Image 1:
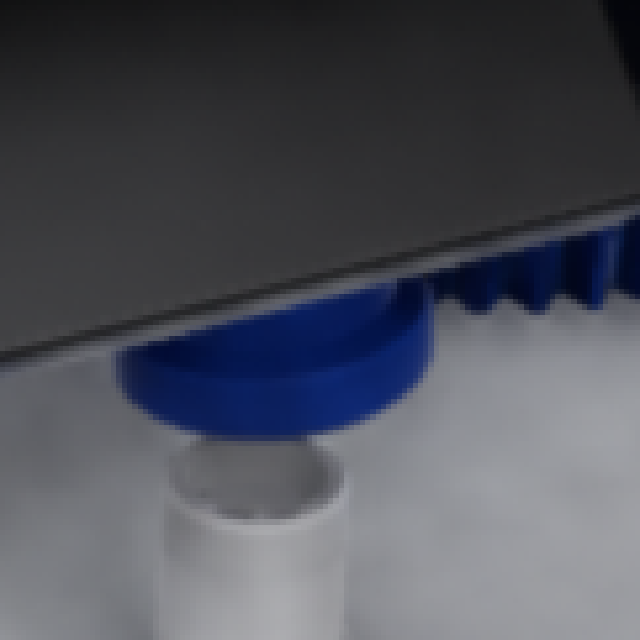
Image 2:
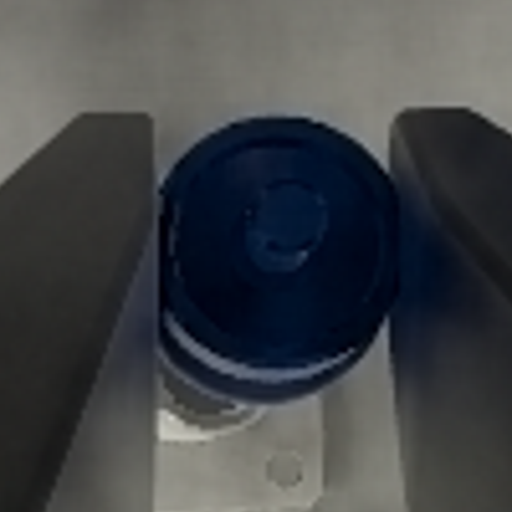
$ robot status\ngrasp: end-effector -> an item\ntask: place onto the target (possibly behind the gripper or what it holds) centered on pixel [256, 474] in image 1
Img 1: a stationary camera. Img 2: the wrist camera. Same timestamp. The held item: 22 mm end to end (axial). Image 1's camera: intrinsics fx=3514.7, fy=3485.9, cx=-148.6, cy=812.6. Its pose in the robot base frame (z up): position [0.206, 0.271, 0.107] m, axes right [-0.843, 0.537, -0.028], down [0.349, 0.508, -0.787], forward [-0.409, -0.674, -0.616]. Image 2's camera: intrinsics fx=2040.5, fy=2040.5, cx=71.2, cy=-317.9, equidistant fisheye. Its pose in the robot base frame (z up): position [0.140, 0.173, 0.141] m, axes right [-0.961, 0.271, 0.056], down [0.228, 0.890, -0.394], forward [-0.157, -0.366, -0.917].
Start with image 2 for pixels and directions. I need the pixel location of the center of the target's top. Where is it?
(213, 362)
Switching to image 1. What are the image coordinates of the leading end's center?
(272, 362)
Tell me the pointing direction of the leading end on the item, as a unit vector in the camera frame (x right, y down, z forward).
[0.12, 0.79, 0.60]
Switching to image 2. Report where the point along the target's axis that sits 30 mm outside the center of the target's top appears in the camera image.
(299, 312)
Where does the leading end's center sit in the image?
(261, 283)
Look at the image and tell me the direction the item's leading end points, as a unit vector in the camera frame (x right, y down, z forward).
[0.03, 0.43, 0.90]
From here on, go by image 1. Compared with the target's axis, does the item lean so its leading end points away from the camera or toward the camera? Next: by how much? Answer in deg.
0.0 degrees
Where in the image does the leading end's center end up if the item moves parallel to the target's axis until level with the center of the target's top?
(269, 416)
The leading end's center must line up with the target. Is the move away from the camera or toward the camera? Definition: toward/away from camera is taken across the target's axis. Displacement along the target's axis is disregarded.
Toward
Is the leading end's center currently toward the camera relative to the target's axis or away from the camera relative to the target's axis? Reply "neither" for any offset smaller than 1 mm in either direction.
Away
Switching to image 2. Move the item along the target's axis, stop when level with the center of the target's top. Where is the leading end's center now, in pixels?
(254, 288)
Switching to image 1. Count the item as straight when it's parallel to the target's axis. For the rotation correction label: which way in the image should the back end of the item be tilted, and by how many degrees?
Right, 5.3°
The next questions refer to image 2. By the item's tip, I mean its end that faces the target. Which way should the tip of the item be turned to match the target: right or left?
Left
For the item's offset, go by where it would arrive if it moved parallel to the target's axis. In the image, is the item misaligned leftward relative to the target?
No
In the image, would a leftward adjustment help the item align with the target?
Yes
